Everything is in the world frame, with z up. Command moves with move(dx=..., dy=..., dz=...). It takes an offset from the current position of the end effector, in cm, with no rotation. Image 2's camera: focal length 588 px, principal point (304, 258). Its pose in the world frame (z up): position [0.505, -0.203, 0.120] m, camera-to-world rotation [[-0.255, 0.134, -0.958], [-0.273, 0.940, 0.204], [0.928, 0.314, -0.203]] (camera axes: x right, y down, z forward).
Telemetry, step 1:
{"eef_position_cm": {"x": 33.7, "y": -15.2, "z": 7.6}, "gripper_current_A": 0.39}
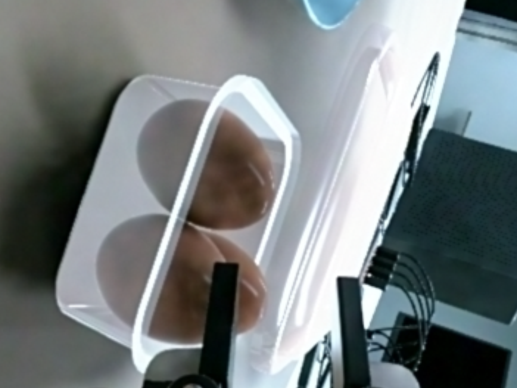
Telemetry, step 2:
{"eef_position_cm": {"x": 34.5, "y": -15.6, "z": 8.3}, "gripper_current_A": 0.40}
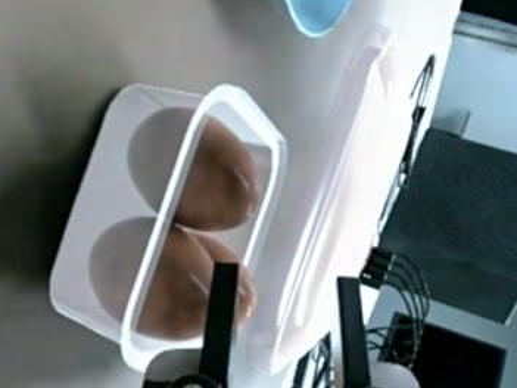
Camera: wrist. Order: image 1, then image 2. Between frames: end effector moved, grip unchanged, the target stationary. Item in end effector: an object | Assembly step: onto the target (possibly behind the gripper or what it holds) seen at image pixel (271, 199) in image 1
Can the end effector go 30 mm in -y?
move(dx=0.0, dy=-3.0, dz=0.0)

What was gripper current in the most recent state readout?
0.40 A
